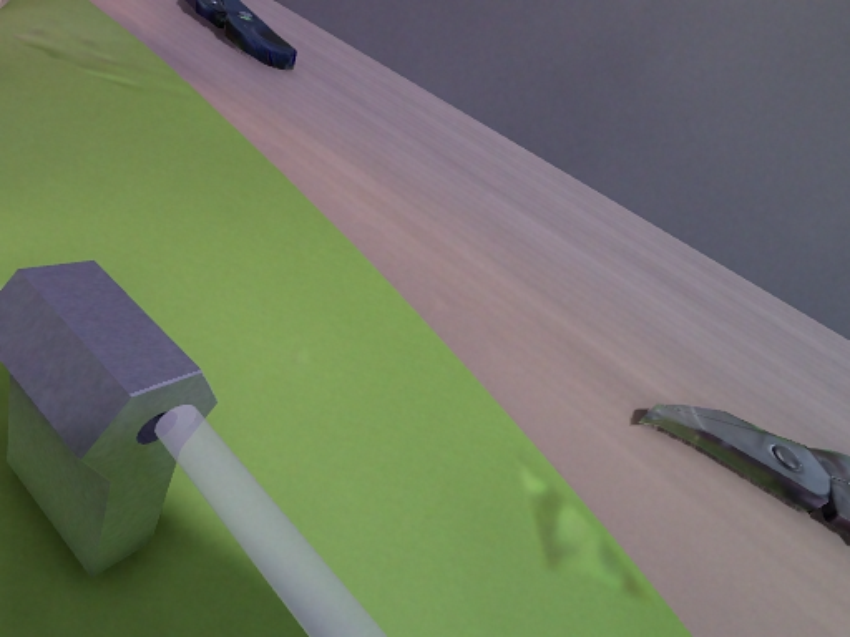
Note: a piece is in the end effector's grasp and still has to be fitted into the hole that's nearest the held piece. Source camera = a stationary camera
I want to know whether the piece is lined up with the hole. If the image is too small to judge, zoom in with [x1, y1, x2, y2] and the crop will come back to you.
[50, 270, 310, 530]
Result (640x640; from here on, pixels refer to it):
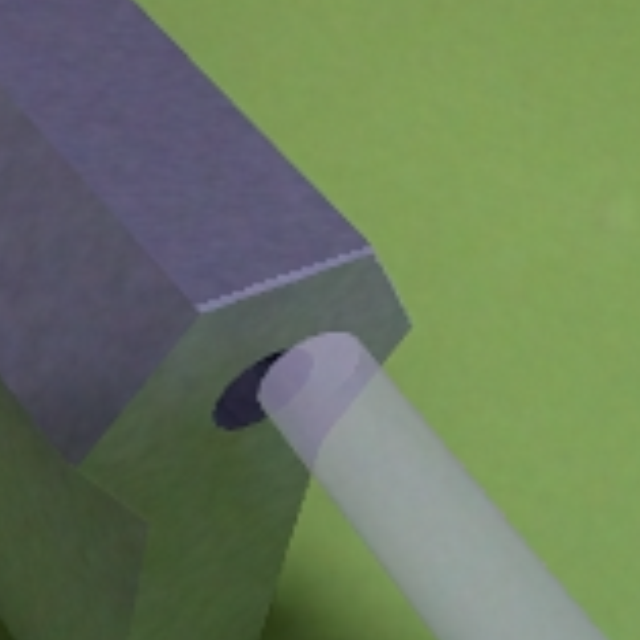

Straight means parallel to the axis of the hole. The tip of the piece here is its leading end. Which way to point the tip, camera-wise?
Toward the camera.

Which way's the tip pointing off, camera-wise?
Away from the camera.

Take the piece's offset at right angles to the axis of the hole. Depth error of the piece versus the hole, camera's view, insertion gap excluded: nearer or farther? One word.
nearer

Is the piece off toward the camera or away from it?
toward

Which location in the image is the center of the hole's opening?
(264, 388)

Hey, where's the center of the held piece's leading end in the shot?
(311, 373)

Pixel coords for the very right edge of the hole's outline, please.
(311, 353)

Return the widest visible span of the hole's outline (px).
120

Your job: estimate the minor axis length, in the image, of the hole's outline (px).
52

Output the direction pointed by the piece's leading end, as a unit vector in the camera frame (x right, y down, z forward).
[-0.72, -0.56, 0.42]

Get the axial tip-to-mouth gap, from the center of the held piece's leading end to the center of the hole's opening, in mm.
5.7

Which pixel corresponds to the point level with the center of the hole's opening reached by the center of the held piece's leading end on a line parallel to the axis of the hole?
(263, 320)
